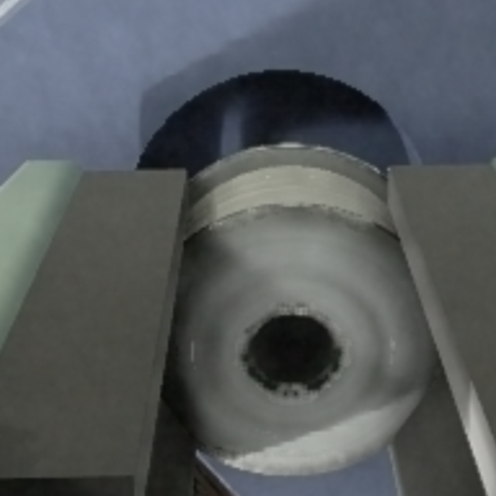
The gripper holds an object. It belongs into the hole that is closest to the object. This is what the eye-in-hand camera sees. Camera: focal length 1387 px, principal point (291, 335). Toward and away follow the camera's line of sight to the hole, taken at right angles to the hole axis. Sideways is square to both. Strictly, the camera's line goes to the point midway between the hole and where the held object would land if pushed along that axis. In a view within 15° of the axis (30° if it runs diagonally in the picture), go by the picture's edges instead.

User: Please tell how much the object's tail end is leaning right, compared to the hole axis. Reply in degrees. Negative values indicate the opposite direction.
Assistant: -9
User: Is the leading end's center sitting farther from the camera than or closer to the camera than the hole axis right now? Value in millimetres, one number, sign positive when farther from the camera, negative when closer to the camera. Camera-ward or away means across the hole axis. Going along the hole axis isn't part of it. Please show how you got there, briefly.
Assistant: Leading end at (289, 273), hole at (279, 225)
Gap along the axis ≈ 7.1 mm
Pushed straight in, it lands at (279, 248)
Its miss has a component of 20.5 px farther from the camera
Scale that way ≈ 11.8 px/mm
Offset = 20.5 / 11.8 = 1.7 mm
So: 1.7
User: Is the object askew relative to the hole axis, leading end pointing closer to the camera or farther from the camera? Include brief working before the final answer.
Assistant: Leading end at (289, 273)
10 mm back along its center line: (292, 339)
If it were straight, that would be at (306, 314)
The difference has a component of 18.9 px farther from the camera
At about 13.33 px/mm, that's 18.9 / 13.33 = 1.4 mm
Its tail end leans asin(1.4 / 10) = 8° that way, so its leading end points closer to the camera
So: closer
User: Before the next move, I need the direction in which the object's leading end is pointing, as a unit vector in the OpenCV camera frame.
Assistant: [-0.02, -0.51, 0.86]
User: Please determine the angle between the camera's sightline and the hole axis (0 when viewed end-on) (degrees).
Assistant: 16
